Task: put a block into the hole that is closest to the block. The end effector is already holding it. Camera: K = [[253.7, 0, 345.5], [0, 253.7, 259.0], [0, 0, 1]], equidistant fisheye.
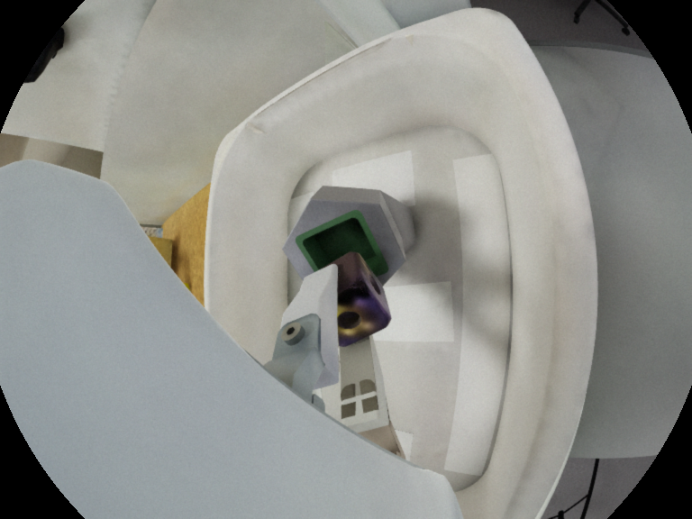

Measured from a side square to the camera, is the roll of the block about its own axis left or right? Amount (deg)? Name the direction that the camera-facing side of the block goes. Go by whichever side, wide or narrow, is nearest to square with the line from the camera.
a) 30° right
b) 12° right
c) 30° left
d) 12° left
c
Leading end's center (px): (346, 281)
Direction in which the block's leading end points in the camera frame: [-0.04, -0.49, 0.87]
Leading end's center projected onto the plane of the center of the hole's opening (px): (348, 273)
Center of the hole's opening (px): (342, 254)
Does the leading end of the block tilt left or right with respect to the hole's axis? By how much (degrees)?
Left, 9°
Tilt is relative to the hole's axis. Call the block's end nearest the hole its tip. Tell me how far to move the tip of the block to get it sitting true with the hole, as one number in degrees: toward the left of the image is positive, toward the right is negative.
-9°
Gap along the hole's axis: 10 mm
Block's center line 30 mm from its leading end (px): (348, 314)
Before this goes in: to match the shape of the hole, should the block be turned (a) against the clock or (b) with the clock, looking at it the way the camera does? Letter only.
b
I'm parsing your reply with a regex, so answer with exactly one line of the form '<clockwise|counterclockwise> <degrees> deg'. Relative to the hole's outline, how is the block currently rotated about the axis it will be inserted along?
counterclockwise 6 deg
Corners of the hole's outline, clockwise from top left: (300, 240), (356, 215), (383, 268), (330, 287)
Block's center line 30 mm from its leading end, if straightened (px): (339, 314)
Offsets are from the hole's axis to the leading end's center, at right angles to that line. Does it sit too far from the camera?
Yes.
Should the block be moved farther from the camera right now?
No
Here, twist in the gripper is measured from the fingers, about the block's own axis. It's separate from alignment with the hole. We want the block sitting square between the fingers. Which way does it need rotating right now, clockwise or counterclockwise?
It needs rotating clockwise, by 6°.
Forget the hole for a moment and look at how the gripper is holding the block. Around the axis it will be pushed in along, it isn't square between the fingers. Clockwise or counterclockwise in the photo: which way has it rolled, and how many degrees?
counterclockwise, 6 degrees
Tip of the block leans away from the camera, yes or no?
Yes
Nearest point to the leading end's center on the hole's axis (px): (339, 263)
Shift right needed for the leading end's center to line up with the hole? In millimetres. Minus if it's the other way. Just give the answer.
-7
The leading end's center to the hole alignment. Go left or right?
Left
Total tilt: 9°
